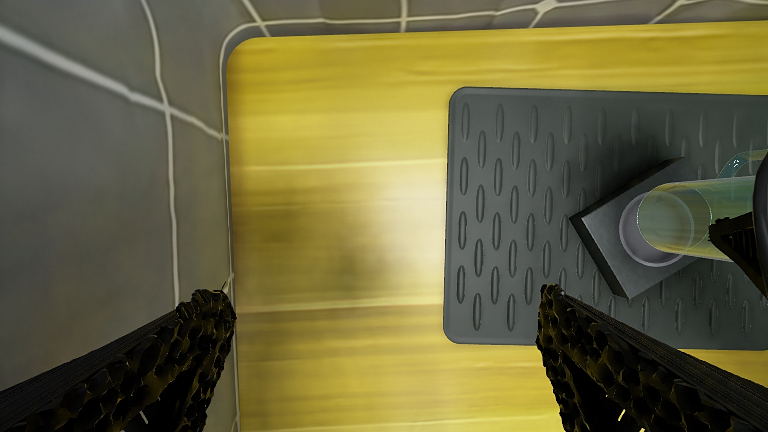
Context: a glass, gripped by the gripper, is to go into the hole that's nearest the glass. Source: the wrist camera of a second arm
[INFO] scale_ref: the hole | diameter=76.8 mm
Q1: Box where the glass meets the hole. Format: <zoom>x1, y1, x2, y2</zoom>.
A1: <zoom>578, 110, 768, 300</zoom>
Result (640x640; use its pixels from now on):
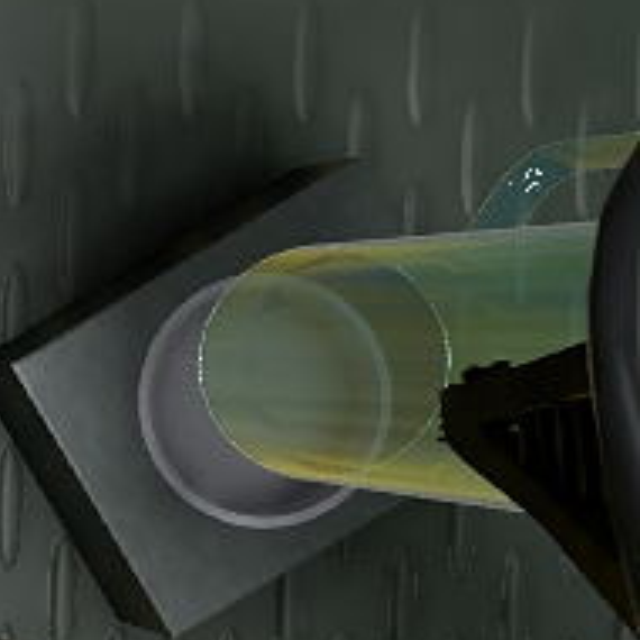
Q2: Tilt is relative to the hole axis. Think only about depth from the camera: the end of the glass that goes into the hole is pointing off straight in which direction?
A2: Away from the camera
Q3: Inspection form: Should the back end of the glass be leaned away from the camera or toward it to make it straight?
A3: The back end should be leaned 5.6° away from the camera.
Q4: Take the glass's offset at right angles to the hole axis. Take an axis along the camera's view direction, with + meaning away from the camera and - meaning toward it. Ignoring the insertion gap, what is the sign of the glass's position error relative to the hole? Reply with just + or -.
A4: +
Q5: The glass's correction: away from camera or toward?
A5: Toward the camera.
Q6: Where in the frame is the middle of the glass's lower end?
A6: (322, 362)
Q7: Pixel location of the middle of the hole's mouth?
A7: (265, 400)
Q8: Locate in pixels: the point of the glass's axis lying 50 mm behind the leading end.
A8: (462, 367)
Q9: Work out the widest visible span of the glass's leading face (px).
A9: 254 px
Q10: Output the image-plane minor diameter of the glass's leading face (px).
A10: 235 px
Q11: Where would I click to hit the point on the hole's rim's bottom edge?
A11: (261, 517)
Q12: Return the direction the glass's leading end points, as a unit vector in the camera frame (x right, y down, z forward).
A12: [0.09, -0.02, 1.00]
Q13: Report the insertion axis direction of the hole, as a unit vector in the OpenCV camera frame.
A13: [-0.01, 0.00, 1.00]
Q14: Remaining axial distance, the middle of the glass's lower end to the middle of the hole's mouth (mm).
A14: 7 mm
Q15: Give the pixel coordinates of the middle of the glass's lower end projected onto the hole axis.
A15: (284, 401)
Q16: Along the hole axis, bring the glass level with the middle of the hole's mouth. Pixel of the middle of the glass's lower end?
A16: (302, 362)
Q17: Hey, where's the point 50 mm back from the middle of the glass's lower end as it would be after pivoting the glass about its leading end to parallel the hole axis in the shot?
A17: (480, 364)
